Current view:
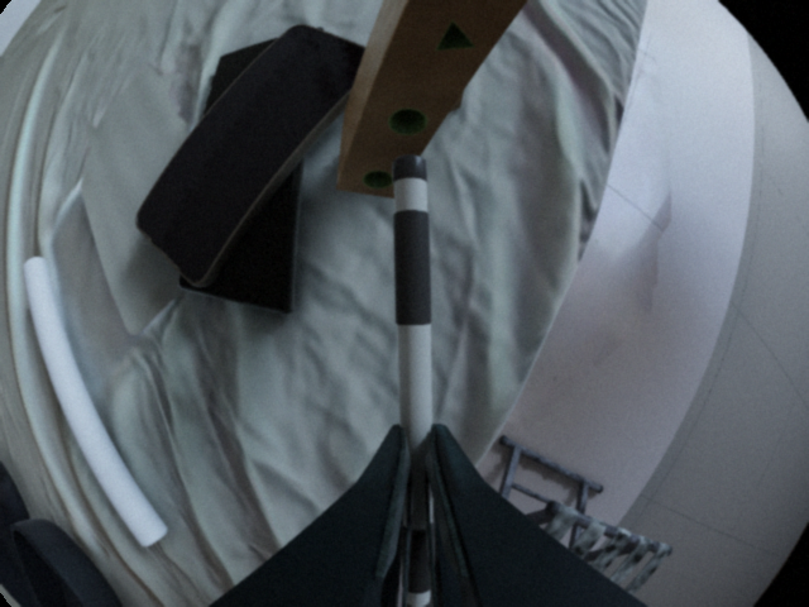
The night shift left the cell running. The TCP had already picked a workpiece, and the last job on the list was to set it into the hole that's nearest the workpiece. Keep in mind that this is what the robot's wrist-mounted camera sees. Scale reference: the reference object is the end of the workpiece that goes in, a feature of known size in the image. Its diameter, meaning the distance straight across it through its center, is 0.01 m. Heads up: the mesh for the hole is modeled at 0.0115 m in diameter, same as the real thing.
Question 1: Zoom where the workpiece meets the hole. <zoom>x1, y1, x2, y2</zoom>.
<zoom>290, 70, 500, 280</zoom>
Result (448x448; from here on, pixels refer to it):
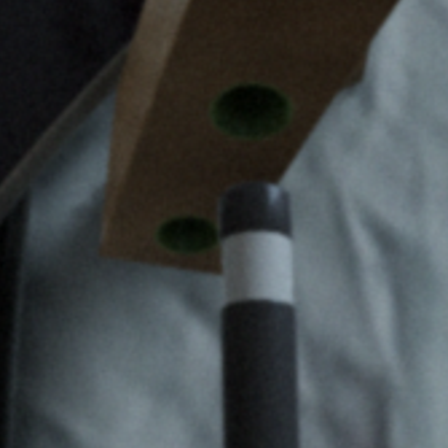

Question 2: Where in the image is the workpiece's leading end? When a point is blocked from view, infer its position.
(254, 193)

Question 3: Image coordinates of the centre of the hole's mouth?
(251, 112)

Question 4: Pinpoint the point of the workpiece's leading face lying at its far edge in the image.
(255, 206)

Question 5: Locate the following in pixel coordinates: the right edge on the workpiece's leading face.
(291, 192)

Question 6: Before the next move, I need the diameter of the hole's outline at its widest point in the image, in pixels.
77 px

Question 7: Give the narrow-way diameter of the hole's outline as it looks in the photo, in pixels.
53 px

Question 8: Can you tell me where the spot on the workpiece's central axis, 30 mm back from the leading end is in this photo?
(260, 410)

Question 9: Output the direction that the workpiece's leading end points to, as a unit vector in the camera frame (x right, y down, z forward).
[-0.02, -1.00, -0.01]

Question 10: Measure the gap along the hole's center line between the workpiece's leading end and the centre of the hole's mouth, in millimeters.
15.5 mm

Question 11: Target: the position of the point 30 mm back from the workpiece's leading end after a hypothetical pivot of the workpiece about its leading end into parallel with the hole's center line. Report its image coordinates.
(260, 393)

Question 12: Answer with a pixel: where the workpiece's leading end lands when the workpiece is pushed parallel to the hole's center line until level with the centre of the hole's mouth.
(252, 115)

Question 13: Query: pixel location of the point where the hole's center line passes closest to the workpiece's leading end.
(254, 190)

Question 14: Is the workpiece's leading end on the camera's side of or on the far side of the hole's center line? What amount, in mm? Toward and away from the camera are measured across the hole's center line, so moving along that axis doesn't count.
Far side, 0.6 mm

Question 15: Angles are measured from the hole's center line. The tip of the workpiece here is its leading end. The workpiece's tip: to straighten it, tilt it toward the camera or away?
Away, by 16°.

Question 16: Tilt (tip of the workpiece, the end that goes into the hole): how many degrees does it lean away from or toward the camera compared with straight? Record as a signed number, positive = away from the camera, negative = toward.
-16°
